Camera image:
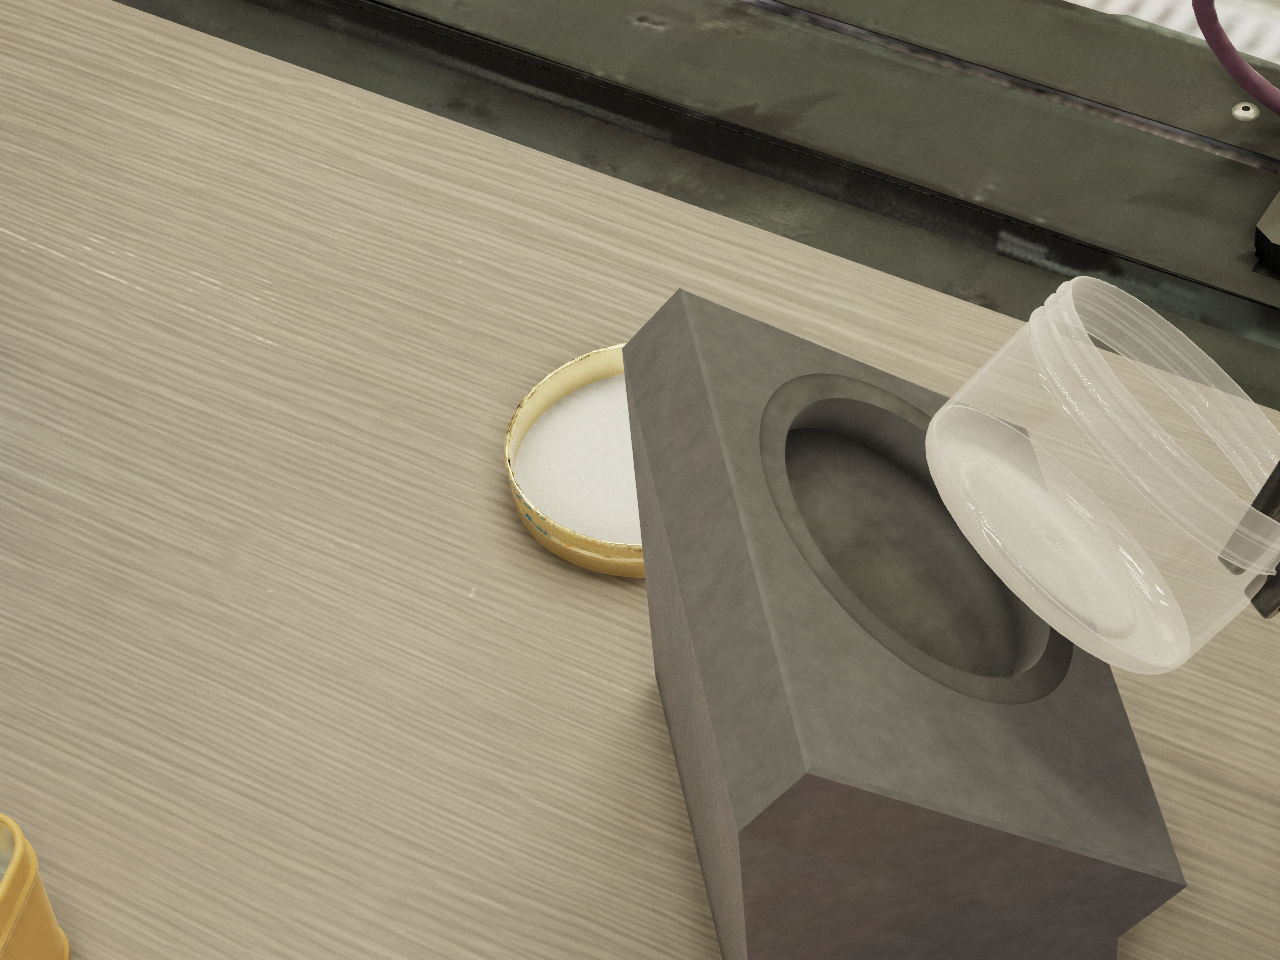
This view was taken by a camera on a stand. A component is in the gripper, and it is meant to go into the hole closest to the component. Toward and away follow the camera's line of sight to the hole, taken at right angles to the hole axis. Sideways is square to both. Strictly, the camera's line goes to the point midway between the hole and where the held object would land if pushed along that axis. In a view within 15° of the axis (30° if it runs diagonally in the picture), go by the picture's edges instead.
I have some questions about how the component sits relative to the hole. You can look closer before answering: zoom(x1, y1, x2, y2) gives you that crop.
zoom(490, 180, 1260, 950)
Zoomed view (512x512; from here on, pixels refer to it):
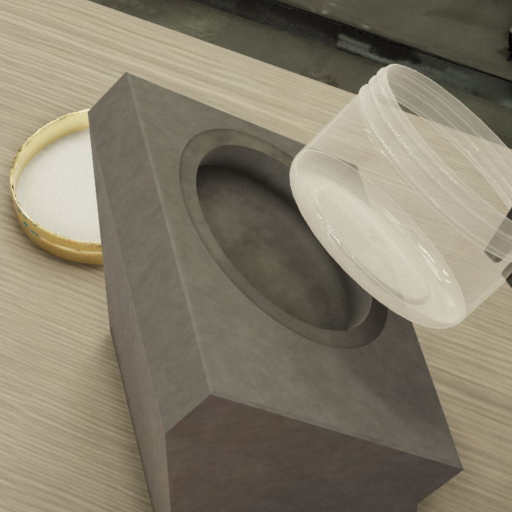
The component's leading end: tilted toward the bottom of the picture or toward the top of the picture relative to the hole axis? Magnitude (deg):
2 degrees down
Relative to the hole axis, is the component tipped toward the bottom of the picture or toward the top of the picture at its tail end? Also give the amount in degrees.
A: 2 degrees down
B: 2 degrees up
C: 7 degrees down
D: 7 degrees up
B
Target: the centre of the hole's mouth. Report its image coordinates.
(285, 235)
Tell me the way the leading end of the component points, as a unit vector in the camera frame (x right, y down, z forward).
[-0.64, 0.67, 0.38]
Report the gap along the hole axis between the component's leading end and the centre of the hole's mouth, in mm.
21.9
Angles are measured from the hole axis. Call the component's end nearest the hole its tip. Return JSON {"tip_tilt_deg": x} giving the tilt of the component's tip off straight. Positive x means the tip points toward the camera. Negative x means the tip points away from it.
{"tip_tilt_deg": 10}
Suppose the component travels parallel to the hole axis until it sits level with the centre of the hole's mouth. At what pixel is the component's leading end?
(326, 283)
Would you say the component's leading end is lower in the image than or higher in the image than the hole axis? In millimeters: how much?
22.6 mm lower
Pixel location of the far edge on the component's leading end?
(389, 226)
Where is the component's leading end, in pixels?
(367, 248)
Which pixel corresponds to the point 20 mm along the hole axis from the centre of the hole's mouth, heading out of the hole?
(322, 202)
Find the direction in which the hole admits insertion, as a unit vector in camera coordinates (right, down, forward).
[-0.59, 0.60, 0.54]
